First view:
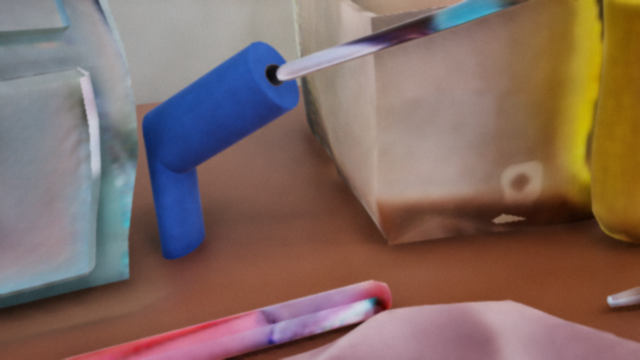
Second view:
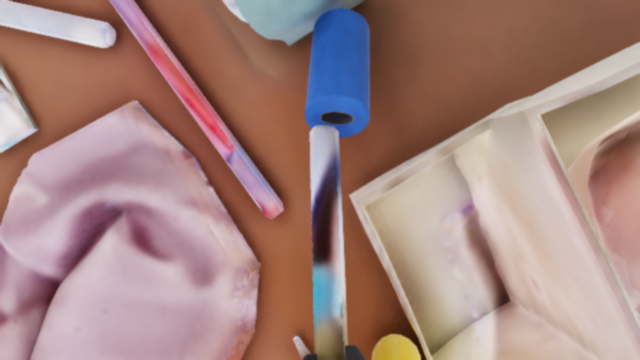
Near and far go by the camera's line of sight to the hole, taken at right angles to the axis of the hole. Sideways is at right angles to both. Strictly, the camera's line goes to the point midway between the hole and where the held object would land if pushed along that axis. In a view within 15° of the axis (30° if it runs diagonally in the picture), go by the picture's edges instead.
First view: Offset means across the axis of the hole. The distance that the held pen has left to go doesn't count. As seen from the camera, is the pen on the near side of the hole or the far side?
near
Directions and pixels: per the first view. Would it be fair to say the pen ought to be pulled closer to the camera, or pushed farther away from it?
pushed
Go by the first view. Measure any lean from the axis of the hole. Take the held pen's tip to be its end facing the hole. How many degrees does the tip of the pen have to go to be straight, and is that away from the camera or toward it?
5°, away from the camera
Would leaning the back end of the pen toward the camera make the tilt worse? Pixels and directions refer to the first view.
No
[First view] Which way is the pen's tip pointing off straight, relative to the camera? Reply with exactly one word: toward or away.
toward
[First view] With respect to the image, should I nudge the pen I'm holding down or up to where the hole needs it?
up
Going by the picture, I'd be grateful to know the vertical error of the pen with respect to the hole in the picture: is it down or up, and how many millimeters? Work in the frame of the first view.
Down, 1 mm
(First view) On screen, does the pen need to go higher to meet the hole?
Yes
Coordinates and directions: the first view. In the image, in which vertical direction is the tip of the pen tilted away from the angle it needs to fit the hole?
Up
